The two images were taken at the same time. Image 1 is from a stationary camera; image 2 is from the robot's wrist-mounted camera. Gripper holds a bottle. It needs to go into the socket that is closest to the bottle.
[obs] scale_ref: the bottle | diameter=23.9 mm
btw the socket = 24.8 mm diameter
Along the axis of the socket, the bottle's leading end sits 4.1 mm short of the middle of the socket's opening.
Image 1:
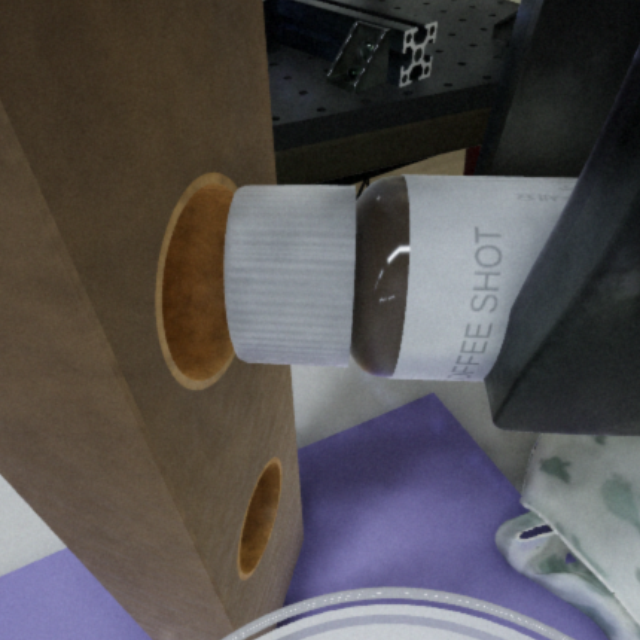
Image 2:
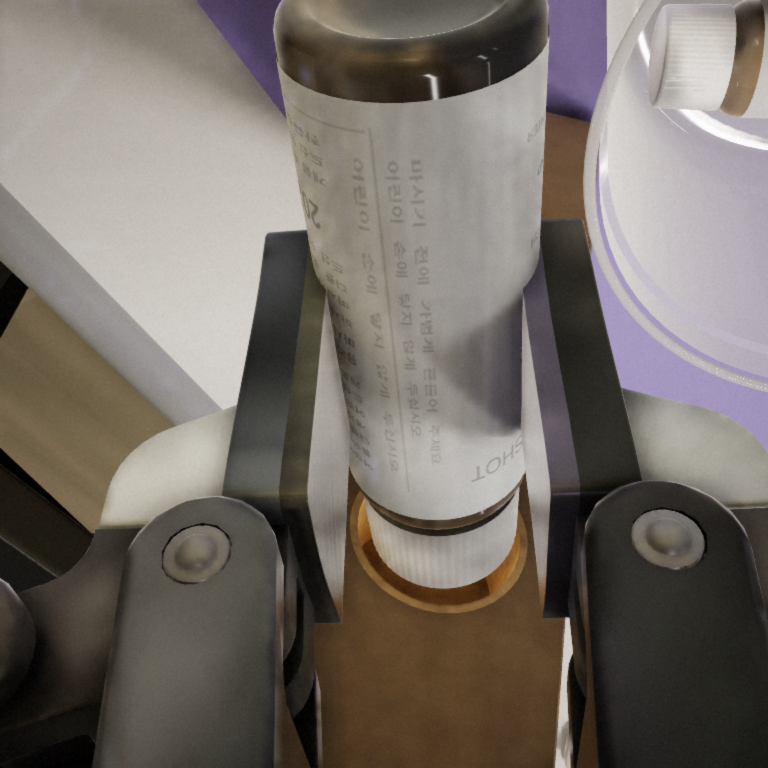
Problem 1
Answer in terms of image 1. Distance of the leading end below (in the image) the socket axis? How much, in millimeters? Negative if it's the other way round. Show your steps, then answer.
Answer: Leading end at (241, 277), socket at (214, 287)
Gap along the axis ≈ 4.1 mm
Pushed straight in, it lands at (211, 272)
Its miss has a component of 13.6 px toward the top of the picture
Scale that way ≈ 7.98 px/mm
Offset = 13.6 / 7.98 = 1.7 mm
Final answer: -1.7

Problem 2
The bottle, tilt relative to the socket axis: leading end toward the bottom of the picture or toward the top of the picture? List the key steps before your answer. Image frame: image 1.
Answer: Leading end at (241, 277)
30 mm back along its center line: (485, 283)
If it were straight, that would be at (492, 315)
The difference has a component of 32.8 px toward the top of the picture
At about 8.83 px/mm, that's 32.8 / 8.83 = 3.7 mm
Its back end leans asin(3.7 / 30) = 7° that way, so its leading end points toward the bottom of the picture
Final answer: down

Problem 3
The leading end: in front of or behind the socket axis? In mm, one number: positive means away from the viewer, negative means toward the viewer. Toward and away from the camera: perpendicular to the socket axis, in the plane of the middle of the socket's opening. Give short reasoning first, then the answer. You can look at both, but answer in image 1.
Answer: Image 1: leading end at (241, 277), socket at (214, 287)
Image 2: leading end at (443, 528), socket at (439, 529)
Let g be the gap along the axis, d the offset away from image 1's camera, and s the offset downward in image 1
s ≈ -1.7 mm
In image 1 it looks 3.0 mm out along the axis: 0.9 g + 0.43 d + 0.01 s = 3.0
In image 2 it looks 0.5 mm across the axis (right is positive): -0.87 d + 0.49 s = 0.5
Solving: g = 4.1 mm, d = -1.5 mm
Final answer: -1.5

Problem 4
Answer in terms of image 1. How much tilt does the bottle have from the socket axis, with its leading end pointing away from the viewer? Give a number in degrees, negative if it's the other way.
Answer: -11
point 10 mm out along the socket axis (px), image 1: (288, 298)
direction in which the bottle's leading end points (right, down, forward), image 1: [-1.00, -0.03, 0.03]
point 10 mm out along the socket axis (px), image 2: (452, 492)
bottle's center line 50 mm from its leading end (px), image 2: (425, 254)
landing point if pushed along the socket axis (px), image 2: (438, 542)

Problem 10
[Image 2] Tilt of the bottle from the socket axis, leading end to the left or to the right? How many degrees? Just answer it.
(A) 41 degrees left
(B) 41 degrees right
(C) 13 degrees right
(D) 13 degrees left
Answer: C

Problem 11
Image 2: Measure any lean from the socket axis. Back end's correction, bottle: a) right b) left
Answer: a
